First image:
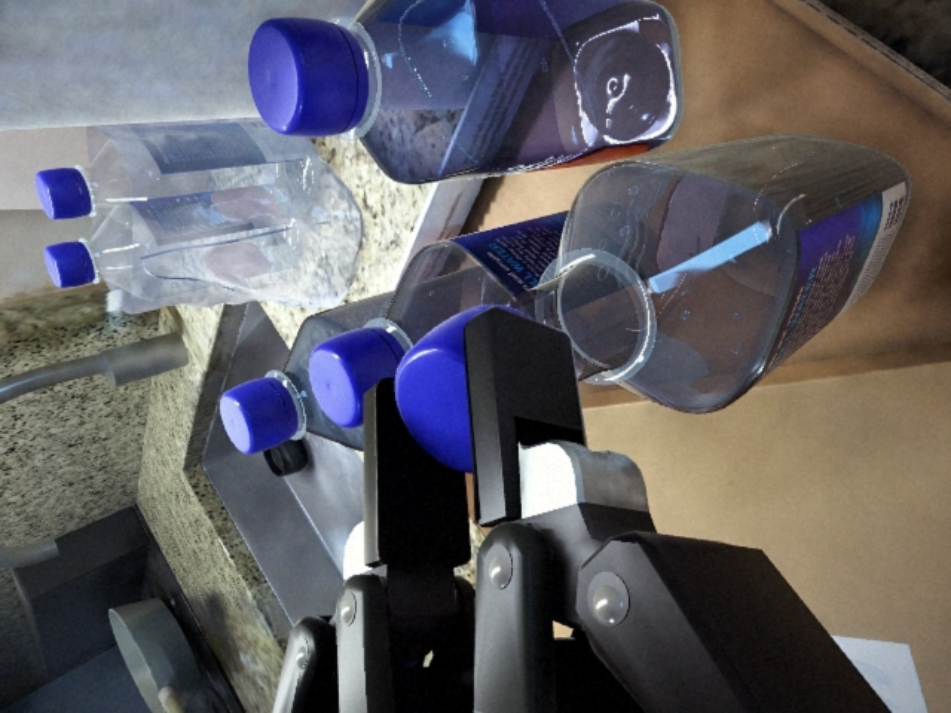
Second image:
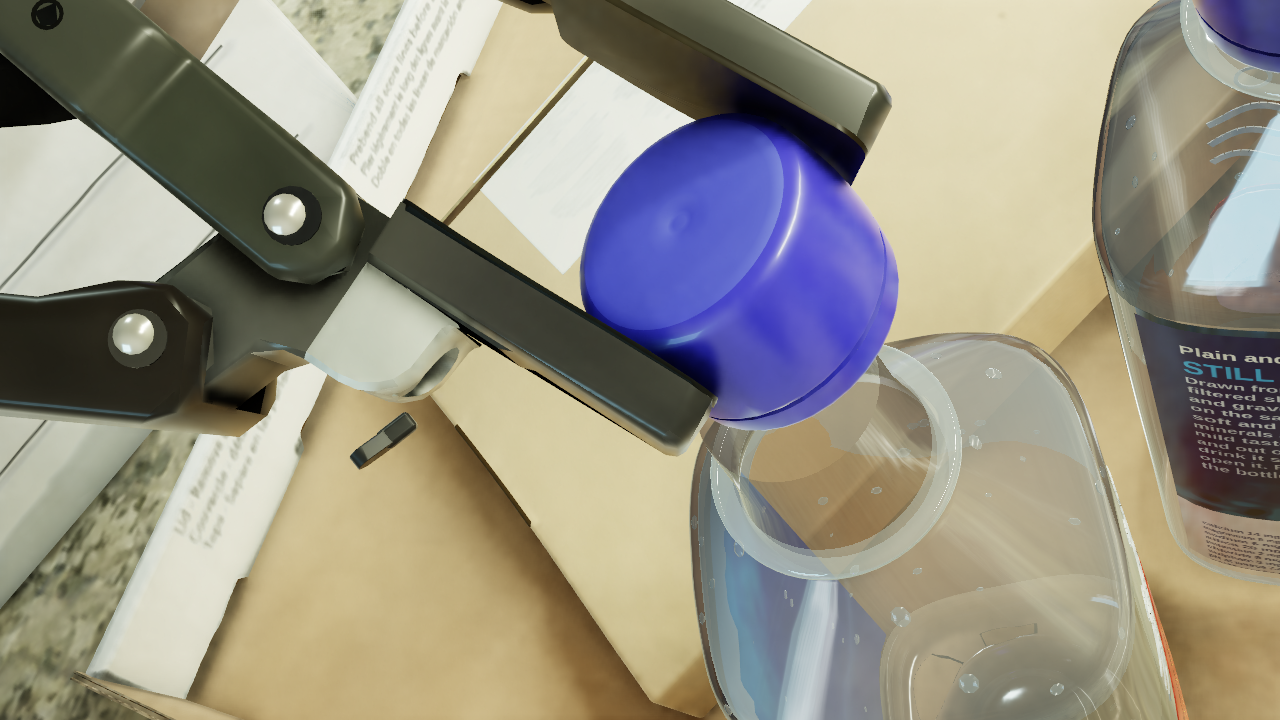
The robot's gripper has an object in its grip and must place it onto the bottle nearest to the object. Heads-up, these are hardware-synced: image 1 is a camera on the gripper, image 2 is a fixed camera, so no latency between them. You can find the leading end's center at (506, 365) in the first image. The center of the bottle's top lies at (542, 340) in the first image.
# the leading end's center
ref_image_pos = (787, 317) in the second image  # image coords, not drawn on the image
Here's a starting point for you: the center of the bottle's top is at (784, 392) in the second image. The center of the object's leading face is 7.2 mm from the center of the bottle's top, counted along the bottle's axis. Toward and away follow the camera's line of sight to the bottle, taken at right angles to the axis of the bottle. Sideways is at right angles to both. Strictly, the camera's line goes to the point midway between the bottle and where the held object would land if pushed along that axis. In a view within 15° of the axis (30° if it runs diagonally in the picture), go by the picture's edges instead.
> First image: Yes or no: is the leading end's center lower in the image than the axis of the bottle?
yes

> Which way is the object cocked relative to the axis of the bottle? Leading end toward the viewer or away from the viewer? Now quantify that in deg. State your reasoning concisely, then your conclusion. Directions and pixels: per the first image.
Leading end at (506, 365)
20 mm back along its center line: (454, 409)
If it were straight, that would be at (438, 397)
The difference has a component of 7.2 px toward the viewer
At about 3.11 px/mm, that's 7.2 / 3.11 = 2.3 mm
Its tail end leans asin(2.3 / 20) = 7° that way, so its leading end points away from the viewer
So: 7° away

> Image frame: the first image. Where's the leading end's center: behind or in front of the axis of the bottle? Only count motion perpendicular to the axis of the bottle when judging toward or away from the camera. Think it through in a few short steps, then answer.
The first image: leading end at (506, 365), bottle at (542, 340)
The second image: leading end at (787, 317), bottle at (784, 392)
Let g be the gap along the axis, d the offset away from the first image's camera, and s the offset downward in the first image
s ≈ 1.5 mm
In the first image it looks 9.3 mm out along the axis: 0.68 g + 0.74 d - 0.01 s = 9.3
In the second image it looks 5.3 mm across the axis (right is positive): 0.95 d - 0.31 s = 5.3
Solving: g = 7.1 mm, d = 6.1 mm
So: behind

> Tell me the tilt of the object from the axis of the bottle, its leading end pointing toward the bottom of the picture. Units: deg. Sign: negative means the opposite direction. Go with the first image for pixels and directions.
-10
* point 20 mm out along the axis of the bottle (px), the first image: (479, 369)
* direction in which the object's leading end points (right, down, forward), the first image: [0.53, -0.42, 0.74]
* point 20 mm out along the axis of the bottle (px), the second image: (724, 309)
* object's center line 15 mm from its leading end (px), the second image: (715, 254)
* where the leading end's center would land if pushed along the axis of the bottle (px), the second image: (806, 346)
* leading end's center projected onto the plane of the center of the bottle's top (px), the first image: (527, 355)

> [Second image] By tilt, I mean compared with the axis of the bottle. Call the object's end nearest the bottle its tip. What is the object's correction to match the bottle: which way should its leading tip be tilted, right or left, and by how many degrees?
Left, 10 degrees
